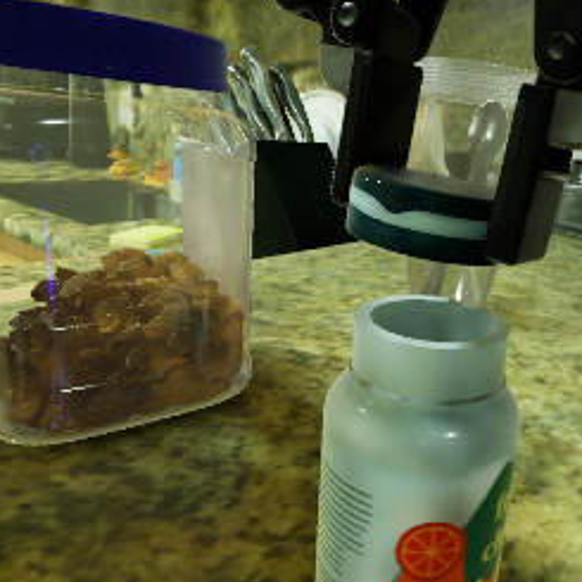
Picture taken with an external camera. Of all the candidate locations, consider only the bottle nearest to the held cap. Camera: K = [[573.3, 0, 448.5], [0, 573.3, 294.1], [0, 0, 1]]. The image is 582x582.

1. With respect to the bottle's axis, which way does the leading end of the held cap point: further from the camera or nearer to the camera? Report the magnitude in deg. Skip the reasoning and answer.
0 degrees

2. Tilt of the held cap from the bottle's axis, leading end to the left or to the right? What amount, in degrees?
5 degrees left

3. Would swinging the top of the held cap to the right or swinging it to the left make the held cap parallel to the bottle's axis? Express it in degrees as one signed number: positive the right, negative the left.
-5

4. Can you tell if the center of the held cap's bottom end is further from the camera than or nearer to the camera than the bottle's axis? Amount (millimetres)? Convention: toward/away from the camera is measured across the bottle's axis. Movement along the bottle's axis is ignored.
4.8 mm further

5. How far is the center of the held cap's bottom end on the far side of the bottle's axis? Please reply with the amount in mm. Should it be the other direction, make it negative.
4.8

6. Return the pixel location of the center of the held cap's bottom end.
[428, 240]

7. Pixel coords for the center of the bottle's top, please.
[433, 318]

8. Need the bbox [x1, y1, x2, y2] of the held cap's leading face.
[345, 219, 509, 266]

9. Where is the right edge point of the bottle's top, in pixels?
[510, 326]

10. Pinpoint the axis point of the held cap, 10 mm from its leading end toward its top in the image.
[436, 200]

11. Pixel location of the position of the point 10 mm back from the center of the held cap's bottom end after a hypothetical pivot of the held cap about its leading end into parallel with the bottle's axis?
[432, 199]

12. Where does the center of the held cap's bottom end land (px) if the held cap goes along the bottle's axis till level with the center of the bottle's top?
[420, 310]
